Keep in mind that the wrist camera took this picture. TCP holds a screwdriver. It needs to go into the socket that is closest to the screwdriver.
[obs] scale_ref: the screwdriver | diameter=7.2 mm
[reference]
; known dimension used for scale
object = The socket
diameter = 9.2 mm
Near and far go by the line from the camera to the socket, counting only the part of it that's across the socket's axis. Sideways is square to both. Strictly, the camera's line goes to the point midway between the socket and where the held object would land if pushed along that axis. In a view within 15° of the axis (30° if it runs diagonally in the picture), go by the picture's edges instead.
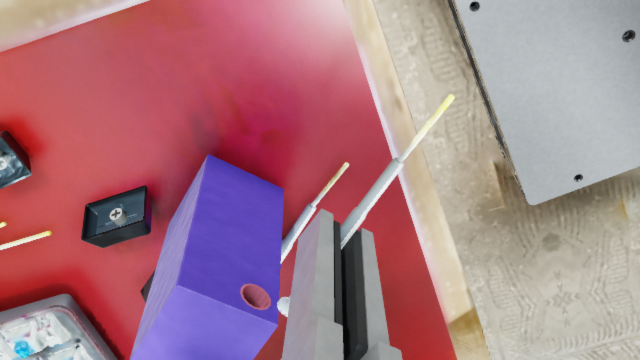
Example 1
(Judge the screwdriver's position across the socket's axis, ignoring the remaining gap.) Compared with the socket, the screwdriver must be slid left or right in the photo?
Left
